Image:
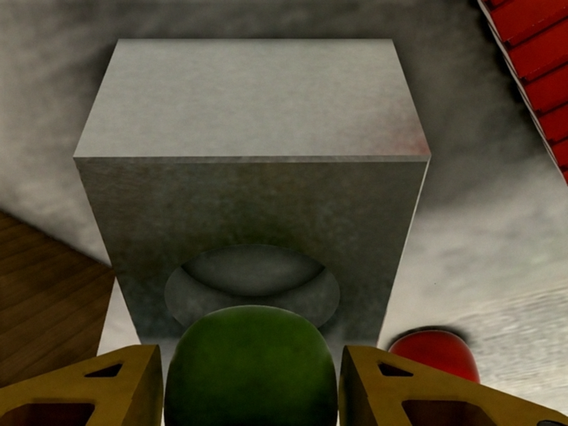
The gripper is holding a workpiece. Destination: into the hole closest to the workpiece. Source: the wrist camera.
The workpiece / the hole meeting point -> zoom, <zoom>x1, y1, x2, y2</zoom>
<zoom>70, 86, 410, 426</zoom>
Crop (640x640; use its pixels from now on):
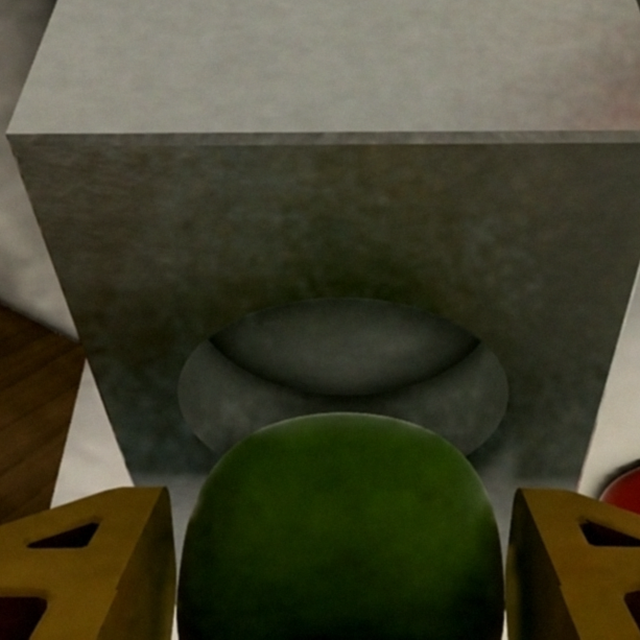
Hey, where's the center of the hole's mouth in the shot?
x=344, y=403
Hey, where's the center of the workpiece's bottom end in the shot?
x=344, y=477
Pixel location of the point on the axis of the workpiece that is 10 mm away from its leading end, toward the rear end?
x=342, y=578
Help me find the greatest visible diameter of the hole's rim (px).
331
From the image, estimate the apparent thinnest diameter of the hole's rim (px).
189
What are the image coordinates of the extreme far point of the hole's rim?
x=343, y=487
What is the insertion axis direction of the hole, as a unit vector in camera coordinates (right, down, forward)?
[-0.03, -0.72, 0.69]
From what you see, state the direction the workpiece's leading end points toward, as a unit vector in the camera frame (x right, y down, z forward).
[-0.02, -0.74, 0.67]
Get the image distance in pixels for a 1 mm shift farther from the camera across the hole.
6.0
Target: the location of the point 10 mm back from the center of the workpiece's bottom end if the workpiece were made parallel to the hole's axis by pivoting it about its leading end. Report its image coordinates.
x=343, y=577
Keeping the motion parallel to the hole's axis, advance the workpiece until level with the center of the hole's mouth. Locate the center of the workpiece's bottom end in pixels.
x=345, y=434
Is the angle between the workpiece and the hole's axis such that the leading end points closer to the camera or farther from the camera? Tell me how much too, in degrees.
1° closer
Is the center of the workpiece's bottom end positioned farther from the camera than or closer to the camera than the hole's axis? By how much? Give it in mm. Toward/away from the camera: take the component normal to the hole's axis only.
5.4 mm farther
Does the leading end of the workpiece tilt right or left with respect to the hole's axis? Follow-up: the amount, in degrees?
0°
